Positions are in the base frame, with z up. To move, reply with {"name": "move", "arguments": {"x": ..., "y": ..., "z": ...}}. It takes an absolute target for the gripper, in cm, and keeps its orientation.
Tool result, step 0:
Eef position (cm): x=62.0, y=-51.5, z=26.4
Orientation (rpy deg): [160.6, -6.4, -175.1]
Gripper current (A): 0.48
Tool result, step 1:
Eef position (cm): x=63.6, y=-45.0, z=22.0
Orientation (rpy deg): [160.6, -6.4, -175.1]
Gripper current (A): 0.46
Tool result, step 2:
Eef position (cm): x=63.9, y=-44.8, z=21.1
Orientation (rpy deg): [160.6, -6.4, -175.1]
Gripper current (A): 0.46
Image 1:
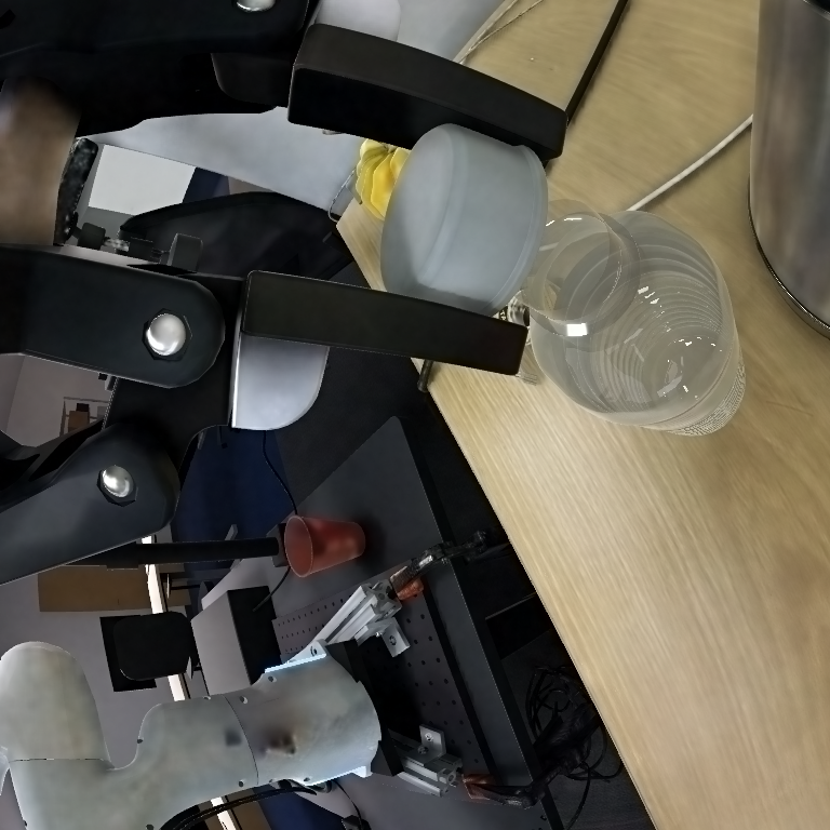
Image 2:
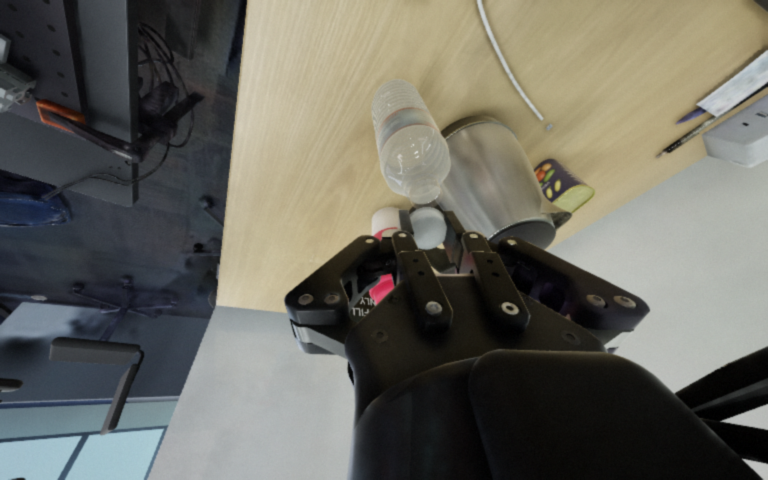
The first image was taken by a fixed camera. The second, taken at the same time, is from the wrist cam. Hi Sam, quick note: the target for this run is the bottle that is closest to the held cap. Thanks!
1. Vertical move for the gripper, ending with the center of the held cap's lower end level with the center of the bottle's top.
{"name": "move", "arguments": {"x": 63.9, "y": -44.8, "z": 17.9}}
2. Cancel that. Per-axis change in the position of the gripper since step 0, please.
x=1.9, y=6.7, z=-5.3
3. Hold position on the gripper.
{"name": "move", "arguments": {"x": 63.9, "y": -44.8, "z": 21.1}}
